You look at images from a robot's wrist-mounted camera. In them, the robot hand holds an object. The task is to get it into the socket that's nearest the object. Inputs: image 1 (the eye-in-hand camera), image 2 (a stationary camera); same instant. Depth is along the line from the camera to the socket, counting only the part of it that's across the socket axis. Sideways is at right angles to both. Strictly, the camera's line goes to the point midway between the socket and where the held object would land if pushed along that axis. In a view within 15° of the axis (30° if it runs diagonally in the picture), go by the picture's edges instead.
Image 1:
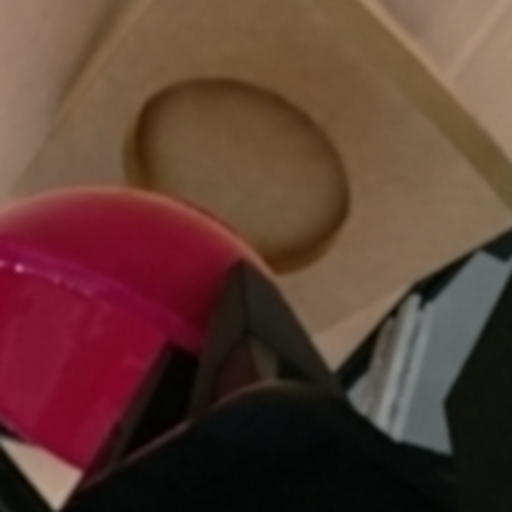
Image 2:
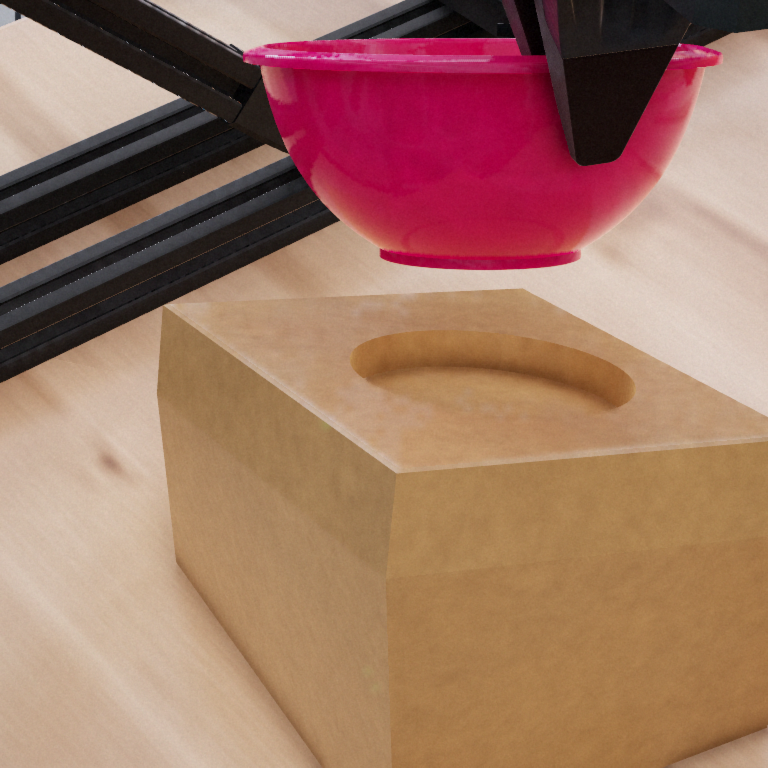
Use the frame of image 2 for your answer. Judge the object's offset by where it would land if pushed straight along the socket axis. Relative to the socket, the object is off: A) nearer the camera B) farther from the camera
B
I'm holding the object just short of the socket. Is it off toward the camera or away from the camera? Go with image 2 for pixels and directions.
It's off away from the camera.
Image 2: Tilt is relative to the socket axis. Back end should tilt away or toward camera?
toward
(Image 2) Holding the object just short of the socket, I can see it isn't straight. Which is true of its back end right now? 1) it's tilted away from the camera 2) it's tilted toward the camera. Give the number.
1
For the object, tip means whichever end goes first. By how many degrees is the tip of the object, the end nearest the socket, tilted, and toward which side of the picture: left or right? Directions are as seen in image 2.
6° to the right
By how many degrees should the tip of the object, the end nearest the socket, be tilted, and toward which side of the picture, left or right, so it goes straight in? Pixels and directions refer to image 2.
6° to the left
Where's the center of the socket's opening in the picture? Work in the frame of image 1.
(231, 185)
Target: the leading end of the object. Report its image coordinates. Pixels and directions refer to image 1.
(182, 261)
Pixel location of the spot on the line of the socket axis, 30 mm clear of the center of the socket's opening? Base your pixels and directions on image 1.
(195, 249)
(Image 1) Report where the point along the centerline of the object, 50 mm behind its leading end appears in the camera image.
(97, 408)
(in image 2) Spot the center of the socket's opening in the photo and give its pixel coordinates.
(492, 371)
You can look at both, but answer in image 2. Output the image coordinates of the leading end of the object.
(480, 256)
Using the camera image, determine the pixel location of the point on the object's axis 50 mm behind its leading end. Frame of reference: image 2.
(482, 54)
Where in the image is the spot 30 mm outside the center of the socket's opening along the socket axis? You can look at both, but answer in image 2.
(505, 255)
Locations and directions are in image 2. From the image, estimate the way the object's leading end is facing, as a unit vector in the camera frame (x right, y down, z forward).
[0.00, 0.98, 0.19]
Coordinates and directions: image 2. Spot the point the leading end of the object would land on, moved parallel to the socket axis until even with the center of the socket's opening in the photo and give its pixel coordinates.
(468, 360)
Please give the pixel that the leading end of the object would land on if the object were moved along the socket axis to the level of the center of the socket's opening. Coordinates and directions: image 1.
(215, 205)
